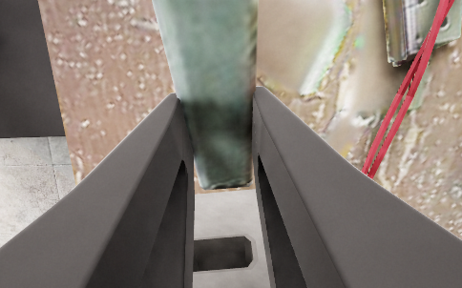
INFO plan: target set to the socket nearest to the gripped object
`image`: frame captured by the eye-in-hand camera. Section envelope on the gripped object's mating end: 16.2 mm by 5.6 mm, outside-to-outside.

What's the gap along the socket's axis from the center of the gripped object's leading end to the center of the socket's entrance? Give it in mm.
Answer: 19.1 mm

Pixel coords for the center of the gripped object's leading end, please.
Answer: x=226, y=181

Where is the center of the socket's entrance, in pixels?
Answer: x=217, y=253

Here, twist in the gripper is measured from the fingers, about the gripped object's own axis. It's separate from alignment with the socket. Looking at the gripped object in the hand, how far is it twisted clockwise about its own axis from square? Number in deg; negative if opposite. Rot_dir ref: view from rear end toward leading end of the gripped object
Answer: -1.2

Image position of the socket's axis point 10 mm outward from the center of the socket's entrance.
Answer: x=214, y=232

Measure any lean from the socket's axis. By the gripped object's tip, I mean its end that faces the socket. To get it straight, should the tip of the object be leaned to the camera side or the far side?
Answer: Lean it 15.2° to the camera side.

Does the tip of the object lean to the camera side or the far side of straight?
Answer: It leans to the far side, by 15.2°.

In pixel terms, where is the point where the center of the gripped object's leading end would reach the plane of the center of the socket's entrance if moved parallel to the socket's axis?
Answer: x=231, y=222

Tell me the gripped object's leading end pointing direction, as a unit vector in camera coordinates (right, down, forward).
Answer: [0.05, 0.65, 0.76]

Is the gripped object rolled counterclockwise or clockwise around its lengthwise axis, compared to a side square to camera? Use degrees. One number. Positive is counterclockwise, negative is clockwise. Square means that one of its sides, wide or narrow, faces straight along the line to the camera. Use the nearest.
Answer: -1.2

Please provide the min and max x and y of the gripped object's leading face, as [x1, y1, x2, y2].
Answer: [200, 171, 253, 191]

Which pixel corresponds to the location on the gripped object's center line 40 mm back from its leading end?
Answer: x=214, y=63

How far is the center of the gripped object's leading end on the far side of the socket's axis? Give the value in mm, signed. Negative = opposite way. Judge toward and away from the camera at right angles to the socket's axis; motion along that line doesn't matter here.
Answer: 11.1

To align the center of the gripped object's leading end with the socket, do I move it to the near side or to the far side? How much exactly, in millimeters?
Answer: Near side, 11.1 mm
